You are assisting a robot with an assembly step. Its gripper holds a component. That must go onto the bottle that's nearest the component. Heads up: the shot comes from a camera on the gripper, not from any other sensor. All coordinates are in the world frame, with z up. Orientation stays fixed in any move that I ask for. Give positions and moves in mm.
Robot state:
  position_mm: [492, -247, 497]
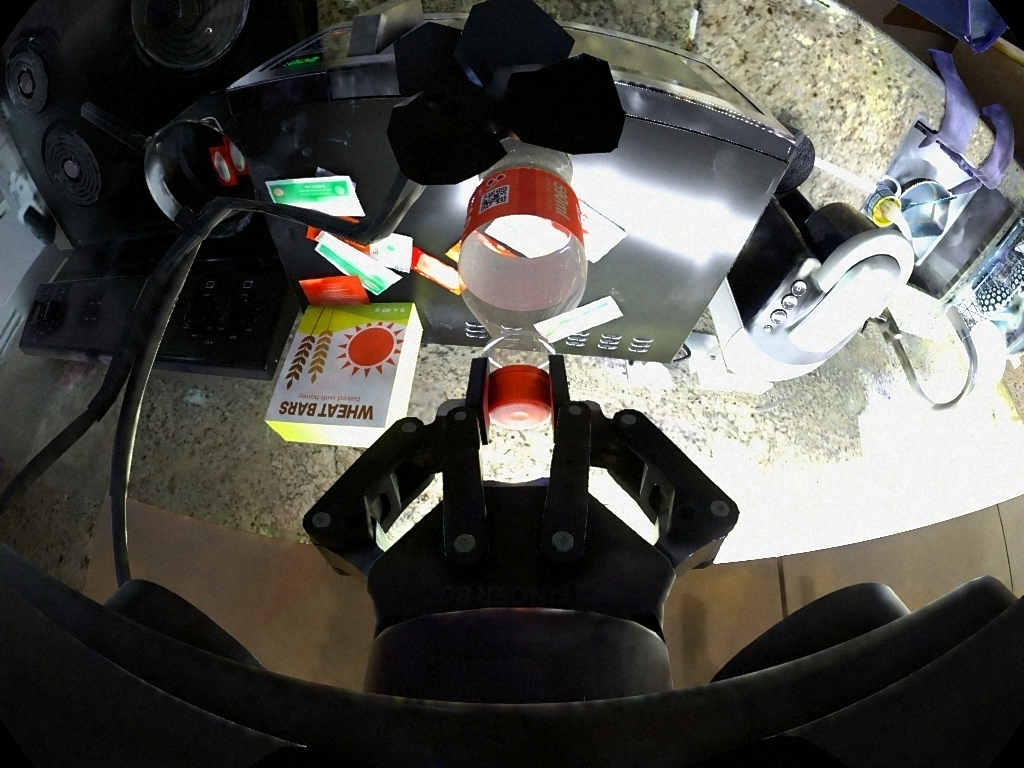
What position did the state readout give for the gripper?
[492, -247, 497]
